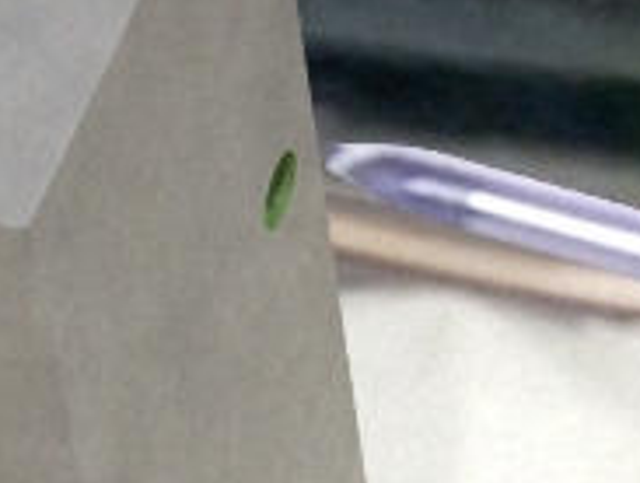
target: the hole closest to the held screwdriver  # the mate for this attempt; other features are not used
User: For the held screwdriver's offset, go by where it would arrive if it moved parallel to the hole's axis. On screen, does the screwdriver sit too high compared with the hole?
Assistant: Yes
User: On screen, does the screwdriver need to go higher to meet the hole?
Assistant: No
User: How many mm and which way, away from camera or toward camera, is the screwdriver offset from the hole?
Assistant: 2 mm toward the camera.
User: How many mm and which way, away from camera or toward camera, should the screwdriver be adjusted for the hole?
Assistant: 2 mm away from the camera.
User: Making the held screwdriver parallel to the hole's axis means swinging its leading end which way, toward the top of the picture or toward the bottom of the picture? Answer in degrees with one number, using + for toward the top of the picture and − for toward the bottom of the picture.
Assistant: -0.5
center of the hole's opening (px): (280, 189)
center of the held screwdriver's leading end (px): (332, 156)
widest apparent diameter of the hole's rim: 82 px
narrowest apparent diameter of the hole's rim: 23 px
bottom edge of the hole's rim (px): (269, 230)
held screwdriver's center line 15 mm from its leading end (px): (506, 206)
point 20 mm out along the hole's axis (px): (512, 254)
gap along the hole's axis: 4 mm
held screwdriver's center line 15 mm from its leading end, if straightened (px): (507, 204)
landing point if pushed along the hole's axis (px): (284, 142)
